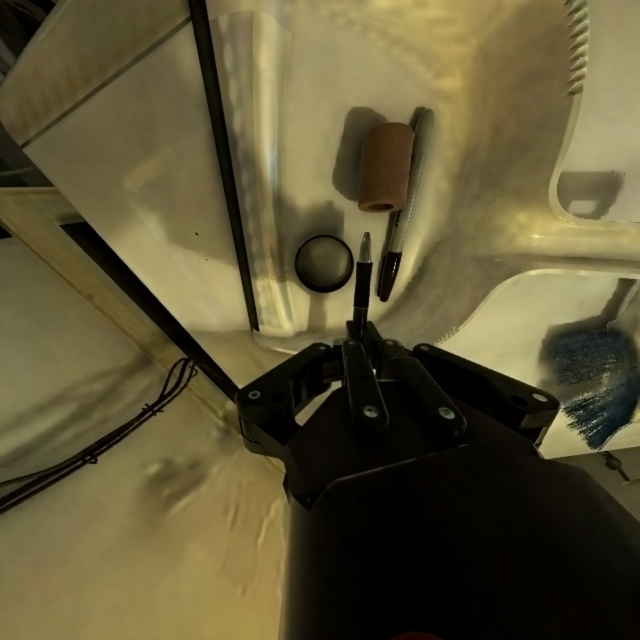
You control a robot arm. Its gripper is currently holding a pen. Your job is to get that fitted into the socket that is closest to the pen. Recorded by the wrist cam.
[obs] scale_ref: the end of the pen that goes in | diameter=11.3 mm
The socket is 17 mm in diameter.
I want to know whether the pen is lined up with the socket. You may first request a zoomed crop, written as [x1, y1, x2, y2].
[270, 190, 410, 330]
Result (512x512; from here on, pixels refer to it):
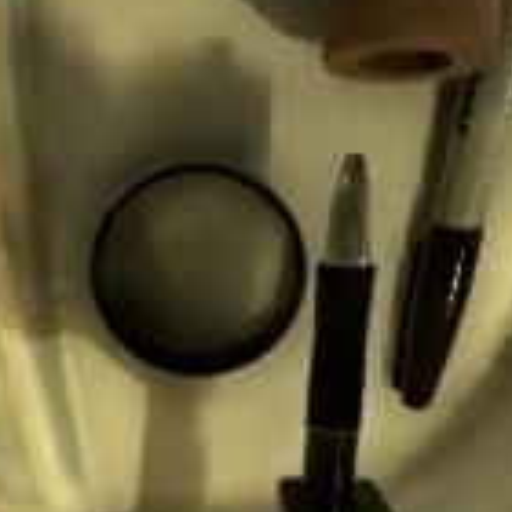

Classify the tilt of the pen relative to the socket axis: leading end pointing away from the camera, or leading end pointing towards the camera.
towards

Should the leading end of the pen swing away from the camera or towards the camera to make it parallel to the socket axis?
away

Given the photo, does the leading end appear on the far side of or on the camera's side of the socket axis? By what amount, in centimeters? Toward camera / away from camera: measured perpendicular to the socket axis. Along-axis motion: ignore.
Can't tell exactly from this view: probably between 1.8 cm to the camera's side and 0.7 cm to the camera's side. A closer look or another angle would help.
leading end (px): (355, 153)
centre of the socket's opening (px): (405, 63)
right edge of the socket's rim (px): (453, 62)
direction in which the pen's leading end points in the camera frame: [0.00, -0.93, -0.37]
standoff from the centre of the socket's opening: 1.7 cm
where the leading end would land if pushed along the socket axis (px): (363, 48)
